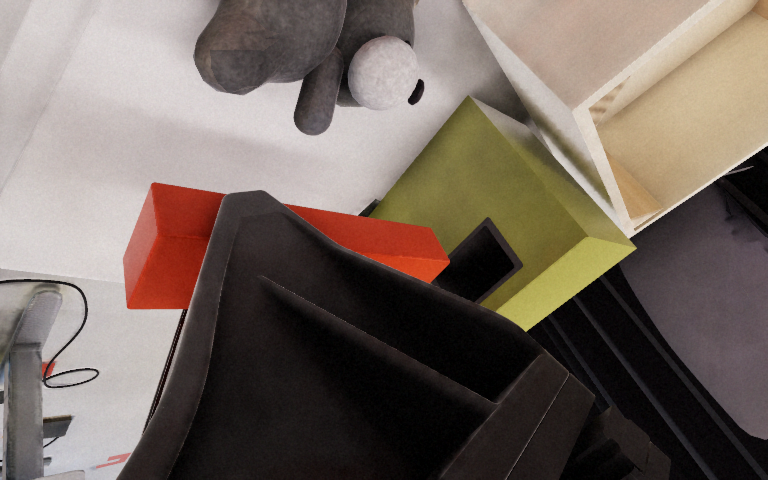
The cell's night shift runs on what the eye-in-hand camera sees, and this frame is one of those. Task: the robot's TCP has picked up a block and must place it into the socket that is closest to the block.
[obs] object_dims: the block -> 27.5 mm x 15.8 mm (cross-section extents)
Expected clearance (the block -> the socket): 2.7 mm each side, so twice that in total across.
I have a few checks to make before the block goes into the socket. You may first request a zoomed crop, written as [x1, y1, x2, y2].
[140, 10, 590, 460]
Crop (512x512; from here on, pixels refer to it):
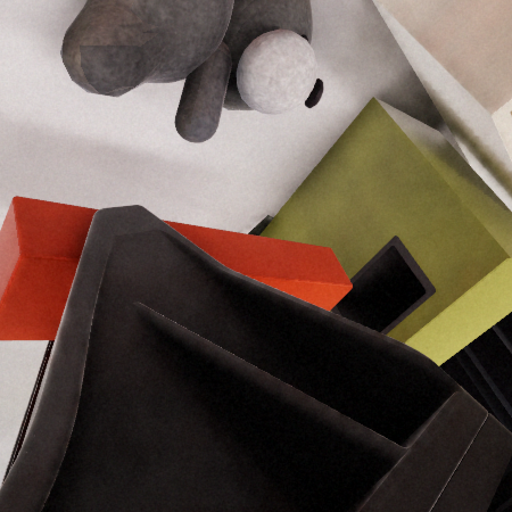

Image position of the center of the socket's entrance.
[377, 297]

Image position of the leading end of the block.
[316, 294]

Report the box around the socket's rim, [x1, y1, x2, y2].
[334, 244, 427, 348]

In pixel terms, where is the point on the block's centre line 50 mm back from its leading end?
[176, 283]

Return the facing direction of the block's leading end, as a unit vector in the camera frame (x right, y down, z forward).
[0.75, 0.09, 0.65]

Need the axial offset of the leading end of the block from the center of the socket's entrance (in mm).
31 mm

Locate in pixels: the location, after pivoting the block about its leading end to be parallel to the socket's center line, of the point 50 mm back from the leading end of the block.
[182, 285]

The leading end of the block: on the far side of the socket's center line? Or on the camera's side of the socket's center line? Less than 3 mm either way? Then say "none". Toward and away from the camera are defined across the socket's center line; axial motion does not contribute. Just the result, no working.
none

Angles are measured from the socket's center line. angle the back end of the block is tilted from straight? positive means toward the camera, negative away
-3°

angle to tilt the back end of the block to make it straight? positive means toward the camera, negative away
+3°

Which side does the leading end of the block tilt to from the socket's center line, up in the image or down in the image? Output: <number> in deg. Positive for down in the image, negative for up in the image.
0

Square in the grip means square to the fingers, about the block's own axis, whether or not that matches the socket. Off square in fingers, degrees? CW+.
+7°

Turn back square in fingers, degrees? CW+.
-7°

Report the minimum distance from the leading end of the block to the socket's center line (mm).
2 mm
